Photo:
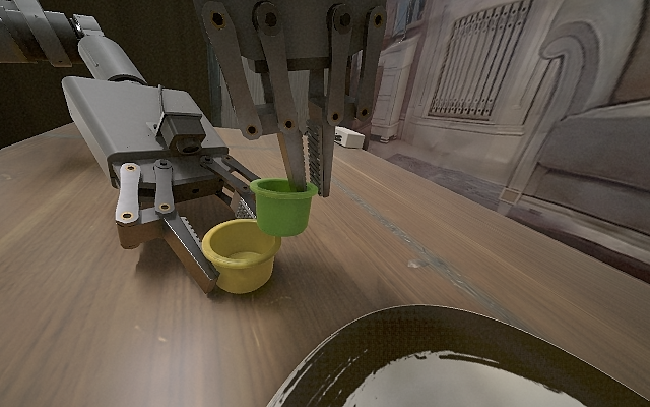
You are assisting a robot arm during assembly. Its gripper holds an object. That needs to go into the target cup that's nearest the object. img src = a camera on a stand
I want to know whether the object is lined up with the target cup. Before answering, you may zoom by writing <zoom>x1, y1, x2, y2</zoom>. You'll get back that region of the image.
<zoom>150, 130, 350, 330</zoom>
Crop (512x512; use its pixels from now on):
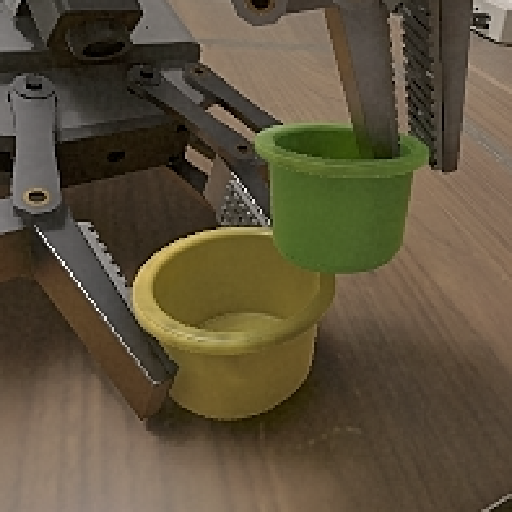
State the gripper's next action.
Tilt the object's top 9 deg toward the camera, pivoting on its bottom. Shift the object 28 mm left and 9 mm toward the camera. Then push it straight in.
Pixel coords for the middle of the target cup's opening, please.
x=240, y=275
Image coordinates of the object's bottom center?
x=338, y=247
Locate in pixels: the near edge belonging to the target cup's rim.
x=230, y=330
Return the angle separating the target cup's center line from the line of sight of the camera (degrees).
53 deg
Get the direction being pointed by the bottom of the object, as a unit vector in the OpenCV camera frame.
[-0.11, 0.95, 0.30]
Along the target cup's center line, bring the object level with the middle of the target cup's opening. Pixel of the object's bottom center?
x=337, y=259
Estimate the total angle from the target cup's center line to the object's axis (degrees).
9 deg
